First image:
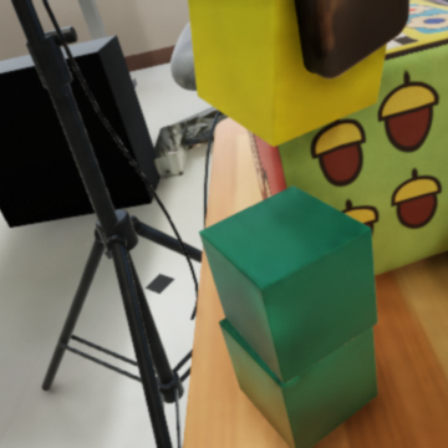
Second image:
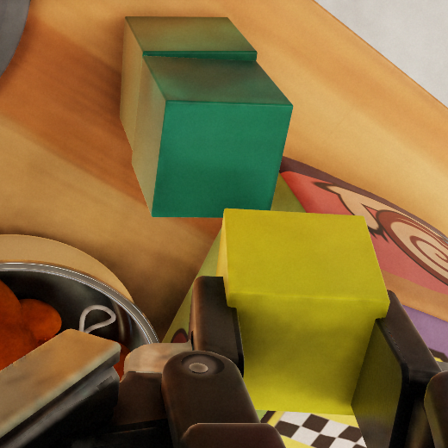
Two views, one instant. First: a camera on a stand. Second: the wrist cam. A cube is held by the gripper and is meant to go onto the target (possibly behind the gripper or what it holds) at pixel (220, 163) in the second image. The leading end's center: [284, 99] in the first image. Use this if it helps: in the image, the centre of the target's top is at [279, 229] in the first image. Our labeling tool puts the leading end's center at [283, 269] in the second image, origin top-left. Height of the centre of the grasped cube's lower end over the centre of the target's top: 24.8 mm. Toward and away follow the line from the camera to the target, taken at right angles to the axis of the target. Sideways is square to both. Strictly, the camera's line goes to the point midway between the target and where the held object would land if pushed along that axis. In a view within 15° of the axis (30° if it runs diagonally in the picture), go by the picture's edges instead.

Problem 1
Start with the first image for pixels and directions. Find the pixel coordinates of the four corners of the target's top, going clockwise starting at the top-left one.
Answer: [197, 230], [293, 183], [373, 227], [261, 290]
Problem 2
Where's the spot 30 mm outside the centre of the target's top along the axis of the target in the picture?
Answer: [255, 104]
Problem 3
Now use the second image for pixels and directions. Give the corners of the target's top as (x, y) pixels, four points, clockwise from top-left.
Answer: [166, 99], [295, 104], [269, 219], [150, 218]
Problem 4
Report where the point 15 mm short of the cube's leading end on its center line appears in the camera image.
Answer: [290, 313]
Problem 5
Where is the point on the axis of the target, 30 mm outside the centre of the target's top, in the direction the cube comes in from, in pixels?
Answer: [258, 229]
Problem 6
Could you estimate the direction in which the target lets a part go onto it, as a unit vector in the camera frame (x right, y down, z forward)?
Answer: [-0.16, -0.58, 0.80]
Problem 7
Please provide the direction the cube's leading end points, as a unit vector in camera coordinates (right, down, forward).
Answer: [0.06, -0.63, 0.77]
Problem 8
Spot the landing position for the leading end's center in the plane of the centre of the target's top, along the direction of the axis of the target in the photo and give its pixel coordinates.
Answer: [251, 213]
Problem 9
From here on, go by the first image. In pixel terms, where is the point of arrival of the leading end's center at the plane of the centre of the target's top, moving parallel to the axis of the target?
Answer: [299, 192]
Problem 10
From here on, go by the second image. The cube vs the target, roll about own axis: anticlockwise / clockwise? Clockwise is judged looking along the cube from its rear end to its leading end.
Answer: anticlockwise
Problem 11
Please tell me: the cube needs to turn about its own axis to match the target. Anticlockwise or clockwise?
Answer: clockwise
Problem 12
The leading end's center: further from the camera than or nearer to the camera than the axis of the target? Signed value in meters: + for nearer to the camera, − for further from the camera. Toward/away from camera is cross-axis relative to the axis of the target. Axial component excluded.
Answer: -0.0164
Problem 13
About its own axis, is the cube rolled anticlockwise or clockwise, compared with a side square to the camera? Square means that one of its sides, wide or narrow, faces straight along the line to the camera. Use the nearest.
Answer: clockwise
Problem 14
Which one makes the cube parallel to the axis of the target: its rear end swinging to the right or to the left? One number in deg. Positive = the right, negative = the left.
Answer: +12
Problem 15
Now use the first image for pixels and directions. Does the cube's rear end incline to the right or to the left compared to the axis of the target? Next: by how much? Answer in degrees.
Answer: 10° right
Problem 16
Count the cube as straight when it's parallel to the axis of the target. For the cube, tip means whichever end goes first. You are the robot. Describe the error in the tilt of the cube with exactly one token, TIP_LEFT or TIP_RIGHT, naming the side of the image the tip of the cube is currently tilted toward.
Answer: TIP_LEFT
